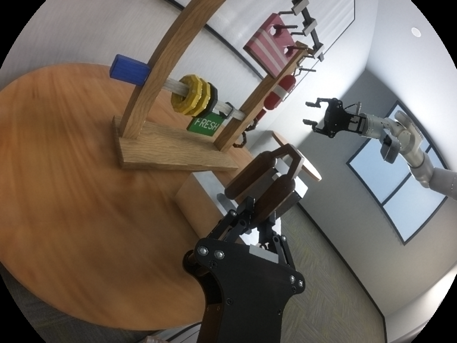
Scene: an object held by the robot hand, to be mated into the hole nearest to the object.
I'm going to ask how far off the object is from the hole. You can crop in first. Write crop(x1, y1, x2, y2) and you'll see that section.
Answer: crop(200, 130, 330, 260)
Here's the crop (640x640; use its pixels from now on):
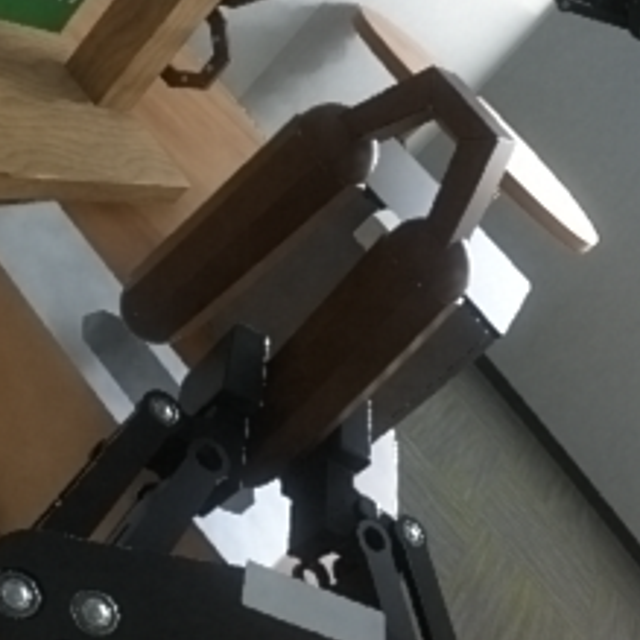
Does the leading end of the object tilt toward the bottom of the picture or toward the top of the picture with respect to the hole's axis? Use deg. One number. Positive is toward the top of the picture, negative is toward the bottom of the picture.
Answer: 0
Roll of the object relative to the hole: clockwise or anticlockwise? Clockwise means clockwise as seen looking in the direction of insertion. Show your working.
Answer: Across its leading end, its midline runs from (126, 311) to (236, 487)
Matched to the hole, that would run from (115, 313) to (245, 482)
So it's rolled about 9° clockwise
=> clockwise
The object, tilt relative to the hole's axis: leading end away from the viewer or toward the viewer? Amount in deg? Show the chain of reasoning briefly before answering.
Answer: If it were straight, the object would be seen about 57° from end-on
It's seen about 52° from end-on
Its tail end leans 57 - 52 = 5° toward the viewer, so its leading end points away from the viewer
=> away, 5°
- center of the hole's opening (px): (168, 409)
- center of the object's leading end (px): (179, 396)
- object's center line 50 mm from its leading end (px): (349, 233)
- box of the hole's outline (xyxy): [82, 309, 254, 516]
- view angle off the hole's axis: 56°
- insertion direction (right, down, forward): [-0.59, 0.68, 0.43]
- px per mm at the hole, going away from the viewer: 2.8
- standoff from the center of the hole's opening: 3.7 mm
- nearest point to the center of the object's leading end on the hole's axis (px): (180, 398)
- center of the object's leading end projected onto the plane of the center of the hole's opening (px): (167, 407)
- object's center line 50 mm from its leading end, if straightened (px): (355, 227)
